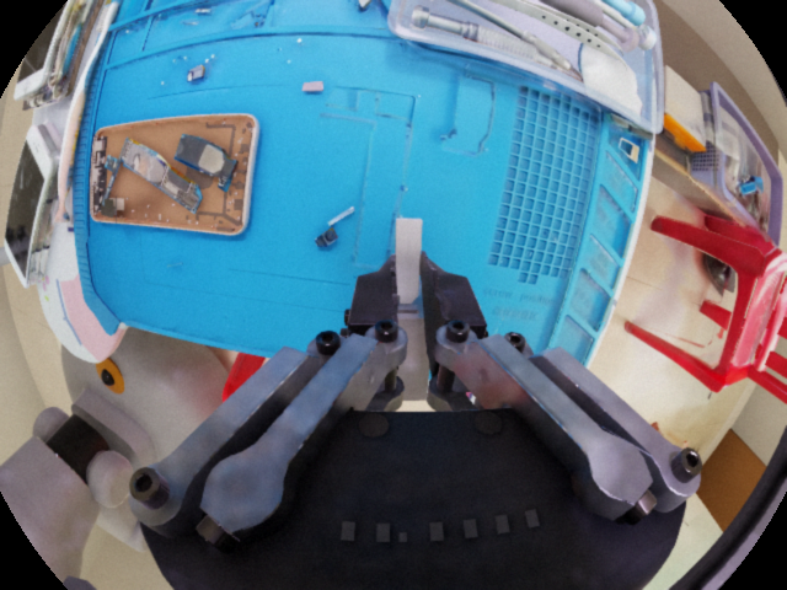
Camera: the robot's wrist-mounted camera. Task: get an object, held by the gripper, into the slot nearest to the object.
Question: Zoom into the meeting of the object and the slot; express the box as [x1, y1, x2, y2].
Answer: [320, 210, 450, 340]
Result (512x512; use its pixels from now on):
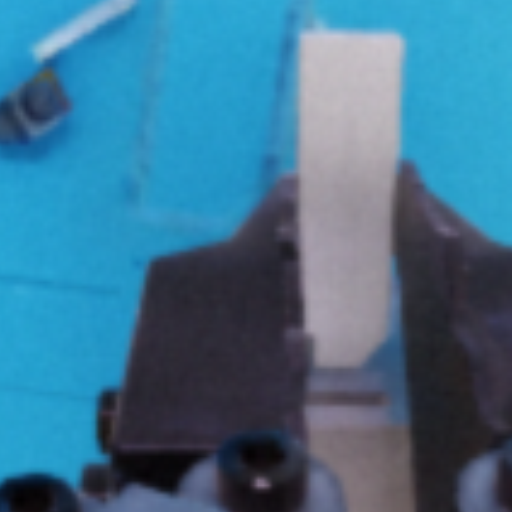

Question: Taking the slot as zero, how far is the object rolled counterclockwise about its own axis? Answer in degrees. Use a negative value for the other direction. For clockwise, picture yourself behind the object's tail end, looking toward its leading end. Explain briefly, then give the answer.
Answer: Across its leading end, its midline runs from x=312, y=363 to x=367, y=364
Matched to the slot, that would run from x=312, y=364 to x=366, y=364
So it's rolled about 1° clockwise
So: -1

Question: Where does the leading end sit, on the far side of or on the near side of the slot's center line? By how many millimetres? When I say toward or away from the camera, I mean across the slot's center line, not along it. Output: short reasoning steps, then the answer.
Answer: Leading end at x=339, y=364, slot at x=337, y=398
Gap along the axis ≈ 1.4 mm
Pushed straight in, it lands at x=339, y=375
Its miss has a component of 23.3 px to the far side
Scale that way ≈ 3.46 px/mm
Offset = 23.3 / 3.46 = 6.7 mm
So: 6.7 mm to the far side

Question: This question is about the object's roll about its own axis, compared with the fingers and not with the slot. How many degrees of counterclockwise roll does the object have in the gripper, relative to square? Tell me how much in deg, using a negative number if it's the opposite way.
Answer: 1
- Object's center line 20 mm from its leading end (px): x=346, y=195
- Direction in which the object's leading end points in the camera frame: [-0.02, 0.93, 0.36]
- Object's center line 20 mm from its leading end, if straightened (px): x=347, y=195
